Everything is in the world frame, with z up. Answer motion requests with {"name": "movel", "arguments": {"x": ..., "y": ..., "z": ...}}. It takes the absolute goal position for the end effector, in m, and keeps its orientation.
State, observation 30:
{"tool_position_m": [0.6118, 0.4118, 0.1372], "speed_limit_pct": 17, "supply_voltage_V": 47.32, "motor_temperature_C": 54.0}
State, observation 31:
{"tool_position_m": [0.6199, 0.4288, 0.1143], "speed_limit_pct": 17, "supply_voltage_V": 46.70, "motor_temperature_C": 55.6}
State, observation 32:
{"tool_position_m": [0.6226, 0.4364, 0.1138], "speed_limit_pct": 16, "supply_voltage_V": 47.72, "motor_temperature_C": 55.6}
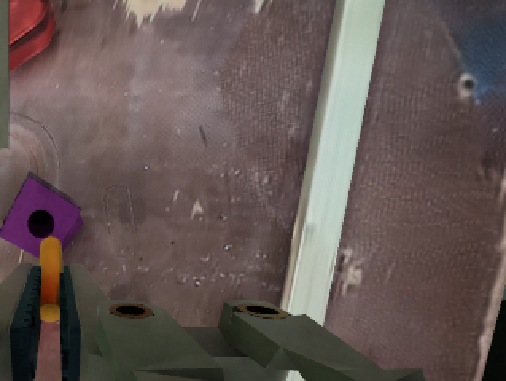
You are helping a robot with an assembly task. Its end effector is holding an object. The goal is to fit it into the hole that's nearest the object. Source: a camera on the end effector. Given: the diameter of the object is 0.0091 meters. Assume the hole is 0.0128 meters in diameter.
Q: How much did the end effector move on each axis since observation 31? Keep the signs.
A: [0.0027, 0.0076, -0.0005]
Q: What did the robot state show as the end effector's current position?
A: [0.6226, 0.4364, 0.1138]
